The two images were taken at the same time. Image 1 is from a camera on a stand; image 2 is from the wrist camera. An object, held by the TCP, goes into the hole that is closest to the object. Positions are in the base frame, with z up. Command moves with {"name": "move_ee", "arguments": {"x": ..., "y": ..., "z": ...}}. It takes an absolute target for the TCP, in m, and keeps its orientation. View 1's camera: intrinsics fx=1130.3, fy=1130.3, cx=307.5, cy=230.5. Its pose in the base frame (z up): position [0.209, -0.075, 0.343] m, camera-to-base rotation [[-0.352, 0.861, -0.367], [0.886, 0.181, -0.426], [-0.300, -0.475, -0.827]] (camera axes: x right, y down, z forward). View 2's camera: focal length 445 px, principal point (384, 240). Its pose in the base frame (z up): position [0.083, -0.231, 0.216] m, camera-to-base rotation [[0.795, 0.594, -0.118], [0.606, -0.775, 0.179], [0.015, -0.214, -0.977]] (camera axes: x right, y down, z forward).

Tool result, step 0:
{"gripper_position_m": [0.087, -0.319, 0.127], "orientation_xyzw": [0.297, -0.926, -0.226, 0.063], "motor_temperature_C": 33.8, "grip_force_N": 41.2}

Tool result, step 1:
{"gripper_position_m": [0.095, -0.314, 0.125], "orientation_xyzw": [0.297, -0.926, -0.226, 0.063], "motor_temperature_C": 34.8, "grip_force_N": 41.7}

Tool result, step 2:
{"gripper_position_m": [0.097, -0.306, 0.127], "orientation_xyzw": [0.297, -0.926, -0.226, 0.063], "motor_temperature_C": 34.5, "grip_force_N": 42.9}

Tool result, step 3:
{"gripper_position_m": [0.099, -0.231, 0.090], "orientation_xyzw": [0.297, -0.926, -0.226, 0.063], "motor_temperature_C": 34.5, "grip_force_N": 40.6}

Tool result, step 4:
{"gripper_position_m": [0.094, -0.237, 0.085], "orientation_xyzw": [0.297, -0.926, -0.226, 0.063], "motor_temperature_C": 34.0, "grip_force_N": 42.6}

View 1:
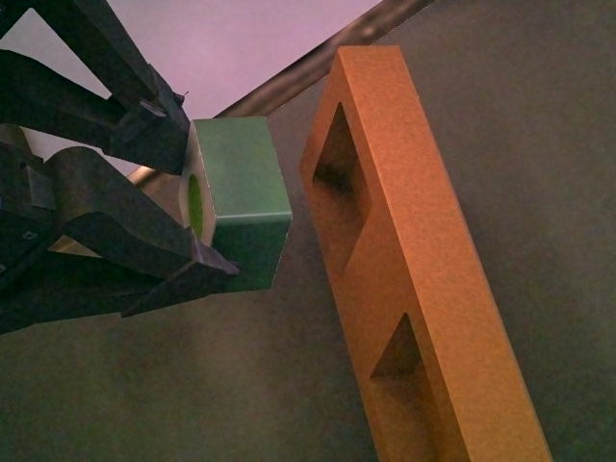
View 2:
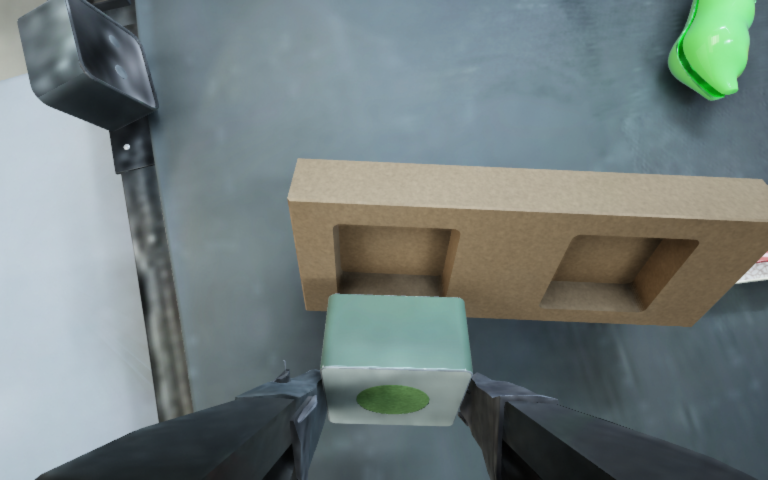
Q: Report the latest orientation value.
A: [0.297, -0.926, -0.226, 0.063]
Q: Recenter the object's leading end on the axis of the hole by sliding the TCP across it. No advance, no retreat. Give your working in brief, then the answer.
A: Now at [0.094, -0.237, 0.085]
Move by [-0.001, 0.001, 0.003]
x: 0.094 - 0.001 = 0.093
y: -0.237 + 0.001 = -0.236
z: 0.085 + 0.003 = 0.088
So: {"name": "move_ee", "arguments": {"x": 0.093, "y": -0.236, "z": 0.088}}
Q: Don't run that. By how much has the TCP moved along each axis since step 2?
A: [-0.003, 0.069, -0.042]
